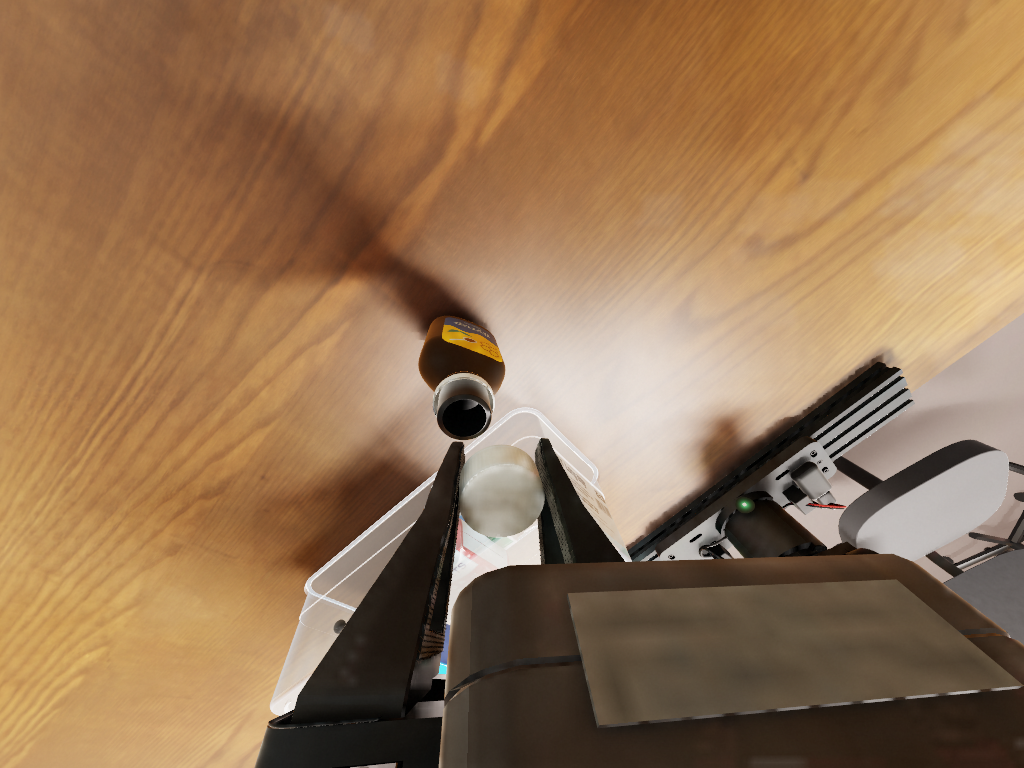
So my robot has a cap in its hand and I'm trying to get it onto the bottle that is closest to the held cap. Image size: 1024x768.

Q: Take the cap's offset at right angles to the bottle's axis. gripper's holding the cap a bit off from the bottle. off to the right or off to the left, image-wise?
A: to the right
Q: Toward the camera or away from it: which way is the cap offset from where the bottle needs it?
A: Away
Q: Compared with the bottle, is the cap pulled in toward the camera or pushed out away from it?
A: Pushed out
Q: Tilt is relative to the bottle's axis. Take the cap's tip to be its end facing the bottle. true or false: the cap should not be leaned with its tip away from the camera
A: true
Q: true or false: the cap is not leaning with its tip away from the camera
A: false
